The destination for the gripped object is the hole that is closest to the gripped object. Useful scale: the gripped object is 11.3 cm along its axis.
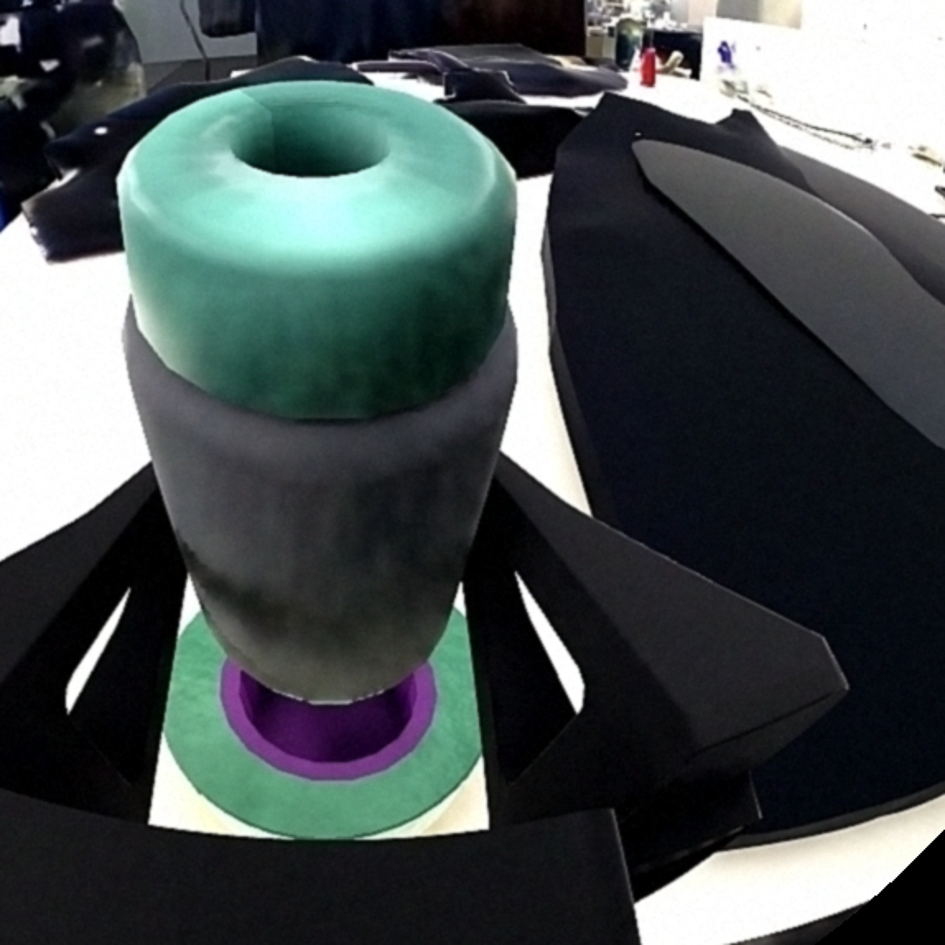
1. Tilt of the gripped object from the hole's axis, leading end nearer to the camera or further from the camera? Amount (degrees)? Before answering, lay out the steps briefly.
Leading end at (325, 606)
50 mm back along its center line: (324, 496)
If it were straight, that would be at (320, 453)
The difference has a component of 39.0 px nearer to the camera
At about 4.12 px/mm, that's 39.0 / 4.12 = 9.5 mm
Its top leans asin(9.5 / 50) = 11° that way, so its leading end points further from the camera
Answer: Further, 11°
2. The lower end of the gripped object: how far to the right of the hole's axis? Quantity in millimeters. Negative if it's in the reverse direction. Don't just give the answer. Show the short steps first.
Leading end at (325, 606), hole at (327, 686)
Gap along the axis ≈ 57.1 mm
Pushed straight in, it lands at (328, 700)
Its miss has a component of 0.3 px to the right
Scale that way ≈ 3.36 px/mm
Offset = 0.3 / 3.36 = 0.1 mm
Answer: 0.1
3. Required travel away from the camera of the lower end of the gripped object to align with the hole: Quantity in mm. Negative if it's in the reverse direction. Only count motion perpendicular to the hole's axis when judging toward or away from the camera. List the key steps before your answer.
Leading end at (325, 606), hole at (327, 686)
Gap along the axis ≈ 57.1 mm
Pushed straight in, it lands at (328, 700)
Its miss has a component of 14.7 px nearer to the camera
Scale that way ≈ 2.78 px/mm
Offset = 14.7 / 2.78 = 5.3 mm
Answer: 5.3
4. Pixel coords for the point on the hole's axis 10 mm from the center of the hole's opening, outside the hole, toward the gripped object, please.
(327, 672)
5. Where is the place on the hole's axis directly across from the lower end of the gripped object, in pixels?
(324, 588)
